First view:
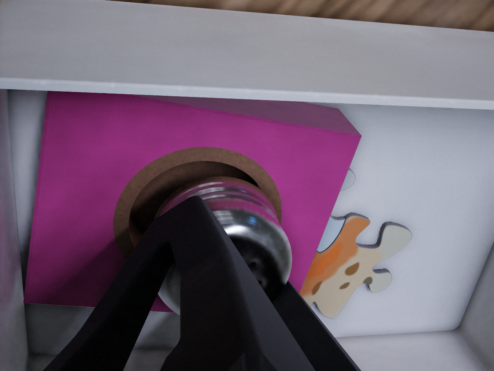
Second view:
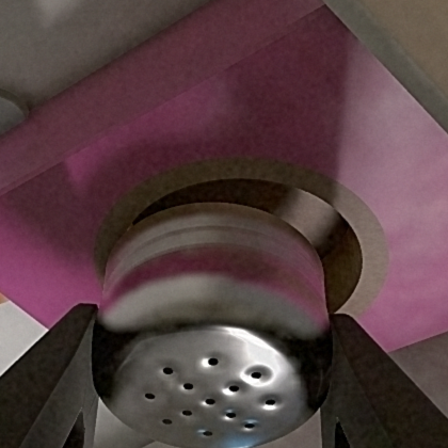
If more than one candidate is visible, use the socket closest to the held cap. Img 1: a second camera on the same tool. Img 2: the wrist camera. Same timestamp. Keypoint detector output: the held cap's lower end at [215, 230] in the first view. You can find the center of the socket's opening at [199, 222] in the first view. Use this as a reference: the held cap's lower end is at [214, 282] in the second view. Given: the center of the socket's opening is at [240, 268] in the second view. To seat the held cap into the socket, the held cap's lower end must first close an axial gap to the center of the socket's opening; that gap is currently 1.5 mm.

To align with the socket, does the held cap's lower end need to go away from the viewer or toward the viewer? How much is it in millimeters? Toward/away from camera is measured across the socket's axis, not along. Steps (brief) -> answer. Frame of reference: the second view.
The second view: leading end at [214, 282], socket at [240, 268]
The first view: leading end at [215, 230], socket at [199, 222]
Let g be the gap along the axis, d the offset away from the second view's camera, and s the offset to the right in the second view
s ≈ -3.9 mm
In the second view it looks 2.3 mm out along the axis: 0.75 g + 0.66 d + 0.01 s = 2.3
In the first view it looks 2.8 mm out along the axis: 0.57 g - 0.42 d - 0.71 s = 2.8
Solving: g = 1.5 mm, d = 1.9 mm
So: Toward, 1.9 mm
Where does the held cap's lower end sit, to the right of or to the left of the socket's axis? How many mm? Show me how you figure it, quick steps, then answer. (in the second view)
Leading end at [214, 282], socket at [240, 268]
Gap along the axis ≈ 1.5 mm
Pushed straight in, it lands at [214, 275]
Its miss has a component of 25.3 px to the left
Scale that way ≈ 6.5 px/mm
Offset = 25.3 / 6.5 = 3.9 mm
So: Left, 3.9 mm
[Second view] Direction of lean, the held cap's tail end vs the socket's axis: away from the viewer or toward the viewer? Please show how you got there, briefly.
Leading end at [214, 282]
20 mm back along its center line: [210, 393]
If it were straight, that would be at [210, 397]
The difference has a component of 3.3 px toward the viewer
At about 4.21 px/mm, that's 3.3 / 4.21 = 0.8 mm
Its tail end leans asin(0.8 / 20) = 2° that way, so its leading end points away from the viewer
So: Toward
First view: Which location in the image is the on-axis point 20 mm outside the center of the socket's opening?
[211, 270]
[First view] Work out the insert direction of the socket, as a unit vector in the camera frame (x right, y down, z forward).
[-0.20, -0.50, 0.84]
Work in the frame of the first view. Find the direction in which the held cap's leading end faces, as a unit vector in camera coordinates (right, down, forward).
[-0.17, -0.52, 0.83]
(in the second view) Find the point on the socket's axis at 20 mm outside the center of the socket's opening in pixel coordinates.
[239, 380]
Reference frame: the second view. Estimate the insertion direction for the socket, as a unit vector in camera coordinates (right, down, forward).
[0.04, -0.65, 0.76]
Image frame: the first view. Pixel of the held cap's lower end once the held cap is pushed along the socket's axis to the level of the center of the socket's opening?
[214, 226]
